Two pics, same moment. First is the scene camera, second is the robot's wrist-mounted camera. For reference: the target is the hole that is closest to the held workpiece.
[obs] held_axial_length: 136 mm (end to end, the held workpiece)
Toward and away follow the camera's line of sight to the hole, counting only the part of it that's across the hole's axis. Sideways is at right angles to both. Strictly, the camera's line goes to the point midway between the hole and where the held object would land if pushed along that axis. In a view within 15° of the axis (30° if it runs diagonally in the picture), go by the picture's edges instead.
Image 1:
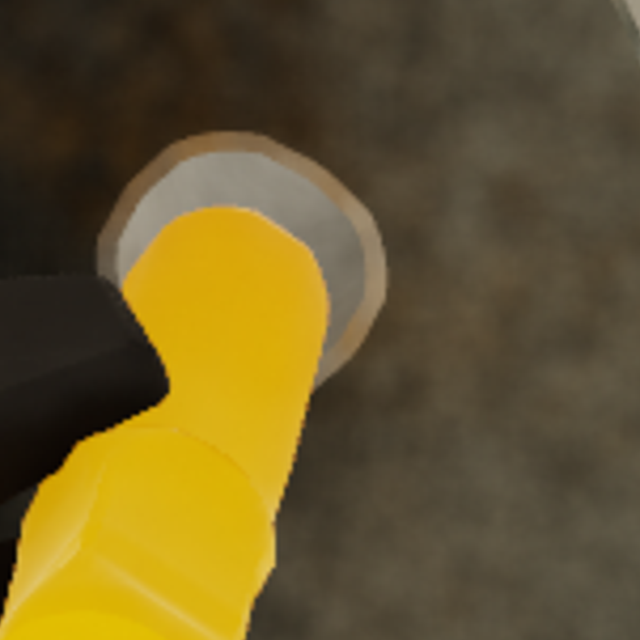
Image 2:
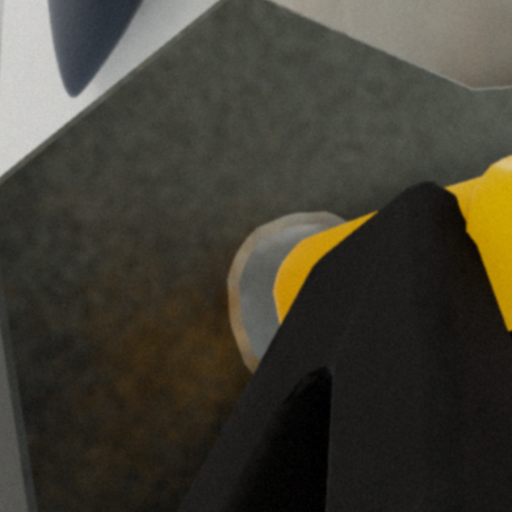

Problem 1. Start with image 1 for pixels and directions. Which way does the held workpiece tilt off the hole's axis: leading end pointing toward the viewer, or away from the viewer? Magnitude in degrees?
toward, 1.3°
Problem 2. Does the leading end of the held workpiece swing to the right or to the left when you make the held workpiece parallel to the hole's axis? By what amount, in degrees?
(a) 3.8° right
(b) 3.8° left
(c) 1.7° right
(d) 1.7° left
a
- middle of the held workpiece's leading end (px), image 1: x=232, y=284
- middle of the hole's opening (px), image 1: x=241, y=269
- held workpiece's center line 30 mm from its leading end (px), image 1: x=155, y=527
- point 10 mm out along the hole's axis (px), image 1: x=207, y=337
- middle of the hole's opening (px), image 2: x=309, y=300
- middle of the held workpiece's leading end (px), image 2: x=319, y=300
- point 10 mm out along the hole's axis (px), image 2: x=361, y=284
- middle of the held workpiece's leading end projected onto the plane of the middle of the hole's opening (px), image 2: x=310, y=302
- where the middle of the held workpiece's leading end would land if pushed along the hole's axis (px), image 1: x=238, y=271
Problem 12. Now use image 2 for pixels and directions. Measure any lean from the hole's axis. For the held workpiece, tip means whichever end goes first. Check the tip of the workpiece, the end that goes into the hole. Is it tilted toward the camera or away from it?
Toward the camera
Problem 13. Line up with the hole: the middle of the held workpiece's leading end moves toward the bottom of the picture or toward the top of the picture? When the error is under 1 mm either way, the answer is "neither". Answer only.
neither
